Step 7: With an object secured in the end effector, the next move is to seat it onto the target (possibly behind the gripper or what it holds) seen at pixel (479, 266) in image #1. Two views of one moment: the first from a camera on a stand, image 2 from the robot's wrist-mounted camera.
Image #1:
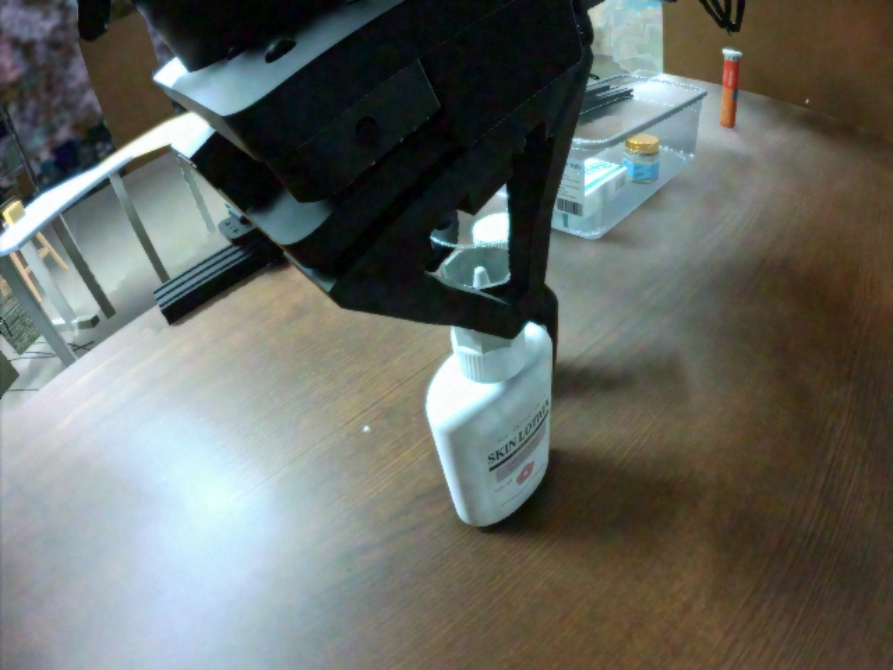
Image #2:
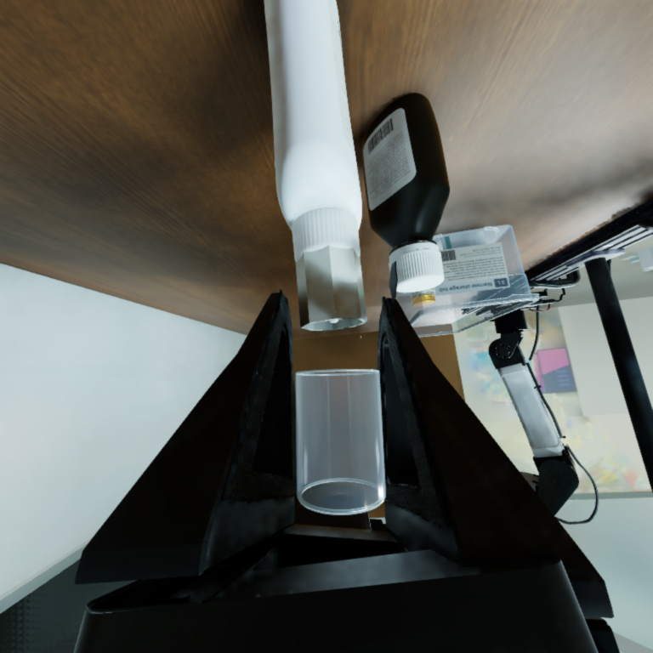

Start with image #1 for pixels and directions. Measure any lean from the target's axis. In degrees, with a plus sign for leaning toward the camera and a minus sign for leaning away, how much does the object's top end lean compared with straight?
+5°
